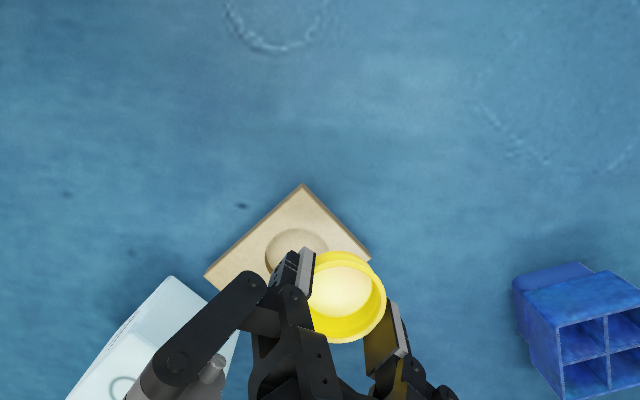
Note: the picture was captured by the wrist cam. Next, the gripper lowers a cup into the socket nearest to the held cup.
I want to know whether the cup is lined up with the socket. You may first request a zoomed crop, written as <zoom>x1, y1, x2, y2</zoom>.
<zoom>170, 140, 420, 390</zoom>
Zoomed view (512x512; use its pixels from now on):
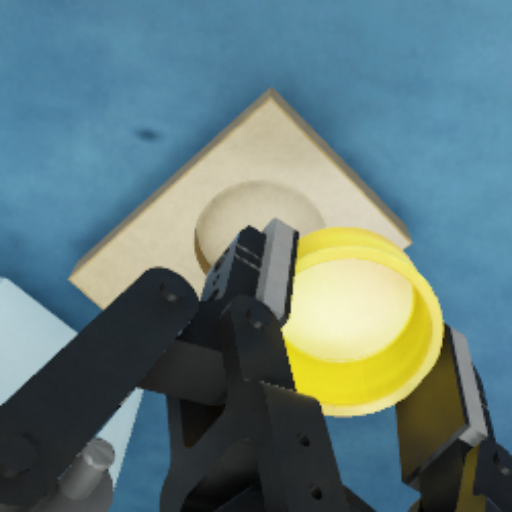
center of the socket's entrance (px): [261, 242]
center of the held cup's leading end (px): [341, 296]
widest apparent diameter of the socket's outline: 135 px
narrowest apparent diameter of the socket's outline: 122 px
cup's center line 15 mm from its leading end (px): [345, 327]
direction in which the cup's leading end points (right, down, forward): [-0.02, -0.30, 0.95]
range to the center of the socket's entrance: 27.7 cm
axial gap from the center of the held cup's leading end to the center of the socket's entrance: 62.6 mm
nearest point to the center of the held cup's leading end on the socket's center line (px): [251, 345]
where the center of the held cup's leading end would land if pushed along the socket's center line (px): [331, 202]
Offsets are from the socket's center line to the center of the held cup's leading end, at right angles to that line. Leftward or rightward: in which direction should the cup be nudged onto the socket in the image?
Leftward
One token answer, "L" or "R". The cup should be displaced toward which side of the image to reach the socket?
L
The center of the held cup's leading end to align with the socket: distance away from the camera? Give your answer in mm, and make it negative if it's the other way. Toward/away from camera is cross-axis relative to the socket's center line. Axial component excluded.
14.8
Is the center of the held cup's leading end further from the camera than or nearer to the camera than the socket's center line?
nearer
